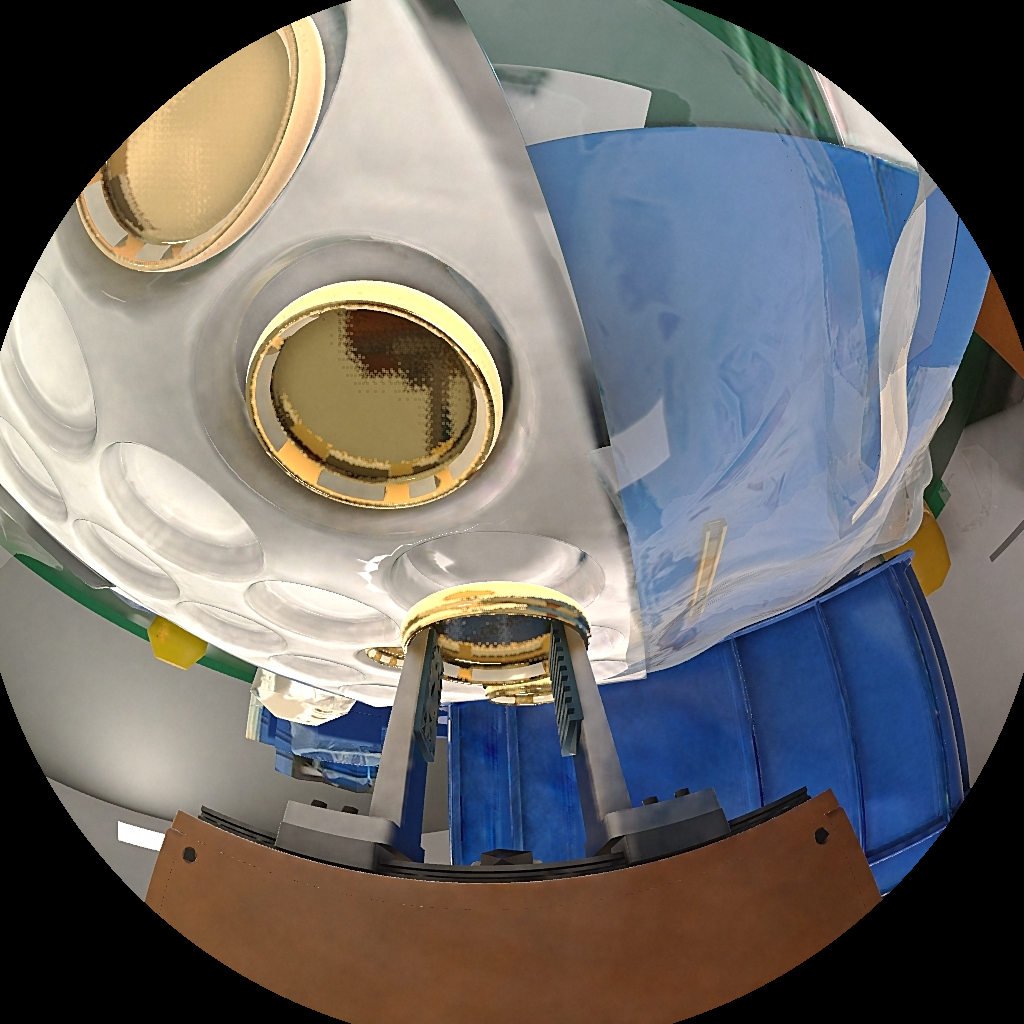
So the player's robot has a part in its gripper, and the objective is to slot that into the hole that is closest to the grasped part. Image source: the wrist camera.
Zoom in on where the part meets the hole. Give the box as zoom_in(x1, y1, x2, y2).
zoom_in(280, 390, 650, 760)
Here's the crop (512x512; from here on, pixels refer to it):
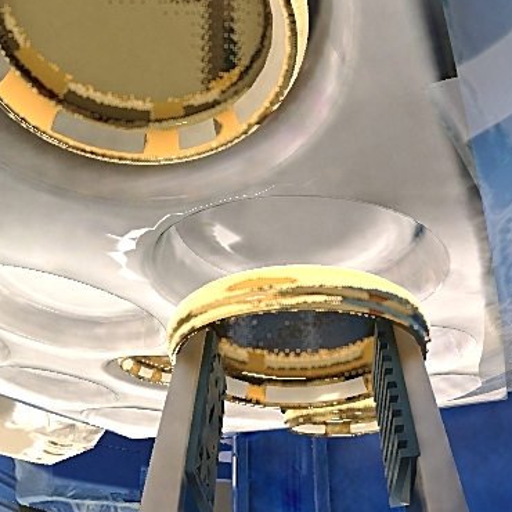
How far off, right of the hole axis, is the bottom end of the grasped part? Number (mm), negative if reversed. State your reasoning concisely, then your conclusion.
Leading end at [298, 332], hole at [299, 282]
Gap along the axis ≈ 16.2 mm
Pushed straight in, it lands at [296, 276]
Its miss has a component of 2.2 px left
Scale that way ≈ 3.59 px/mm
Offset = 2.2 / 3.59 = 0.6 mm
Final answer: -0.6
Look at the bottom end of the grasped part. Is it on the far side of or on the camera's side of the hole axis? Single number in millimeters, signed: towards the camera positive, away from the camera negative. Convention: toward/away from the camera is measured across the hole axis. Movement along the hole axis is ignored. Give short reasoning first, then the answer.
Leading end at [298, 332], hole at [299, 282]
Gap along the axis ≈ 16.2 mm
Pushed straight in, it lands at [296, 276]
Its miss has a component of 6.2 px towards the camera
Scale that way ≈ 1.54 px/mm
Offset = 6.2 / 1.54 = 4.0 mm
Final answer: 4.0
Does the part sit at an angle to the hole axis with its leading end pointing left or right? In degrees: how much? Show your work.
Leading end at [298, 332]
10 mm back along its center line: [299, 366]
If it were straight, that would be at [299, 368]
The difference has a component of 0.1 px right
At about 3.98 px/mm, that's 0.1 / 3.98 = 0.0 mm
Its rear end leans asin(0.0 / 10) = 0° that way
Final answer: 0°
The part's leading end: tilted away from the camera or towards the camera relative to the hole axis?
Away
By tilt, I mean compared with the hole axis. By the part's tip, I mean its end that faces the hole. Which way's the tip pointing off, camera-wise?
Away from the camera.
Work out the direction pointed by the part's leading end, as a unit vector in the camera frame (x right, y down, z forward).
[-0.05, -0.70, 0.71]
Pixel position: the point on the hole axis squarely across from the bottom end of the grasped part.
[301, 337]
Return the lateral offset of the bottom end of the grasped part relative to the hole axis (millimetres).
4.1 mm
